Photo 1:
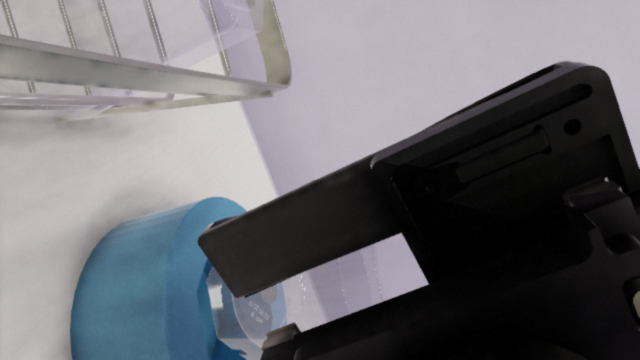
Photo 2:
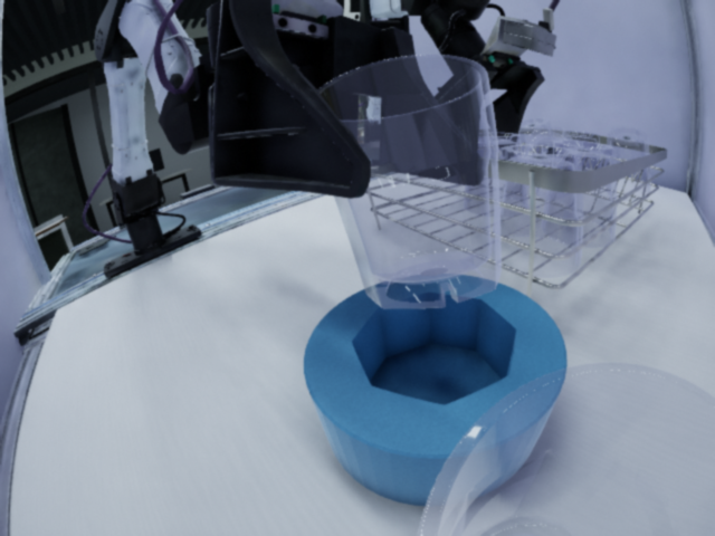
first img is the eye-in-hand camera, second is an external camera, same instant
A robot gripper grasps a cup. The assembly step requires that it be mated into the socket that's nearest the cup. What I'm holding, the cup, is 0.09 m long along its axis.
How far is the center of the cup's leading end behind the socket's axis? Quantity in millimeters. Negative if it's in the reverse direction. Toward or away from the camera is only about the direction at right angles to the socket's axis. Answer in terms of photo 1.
-15.2

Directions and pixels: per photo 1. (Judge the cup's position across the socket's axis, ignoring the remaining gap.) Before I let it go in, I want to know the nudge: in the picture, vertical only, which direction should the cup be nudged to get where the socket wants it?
Down

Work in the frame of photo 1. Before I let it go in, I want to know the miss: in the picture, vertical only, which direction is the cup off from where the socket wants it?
Up

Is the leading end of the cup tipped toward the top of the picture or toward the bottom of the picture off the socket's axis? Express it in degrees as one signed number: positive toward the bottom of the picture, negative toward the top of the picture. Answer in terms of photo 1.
-1

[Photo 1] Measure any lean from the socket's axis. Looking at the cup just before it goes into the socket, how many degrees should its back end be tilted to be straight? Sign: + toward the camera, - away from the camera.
-15°
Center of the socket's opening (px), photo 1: [240, 306]
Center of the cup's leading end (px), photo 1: [256, 292]
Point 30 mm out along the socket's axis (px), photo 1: [289, 297]
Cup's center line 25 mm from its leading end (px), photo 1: [295, 286]
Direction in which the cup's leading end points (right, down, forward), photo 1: [-0.81, 0.26, 0.52]
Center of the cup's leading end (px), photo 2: [434, 283]
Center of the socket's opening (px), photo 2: [435, 337]
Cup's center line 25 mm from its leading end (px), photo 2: [426, 231]
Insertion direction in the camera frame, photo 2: [0.14, 0.88, 0.45]
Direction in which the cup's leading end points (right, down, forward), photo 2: [0.20, 0.96, 0.20]
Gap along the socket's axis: 19.2 mm
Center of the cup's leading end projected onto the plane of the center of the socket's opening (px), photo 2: [434, 316]
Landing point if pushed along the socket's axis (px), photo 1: [223, 298]
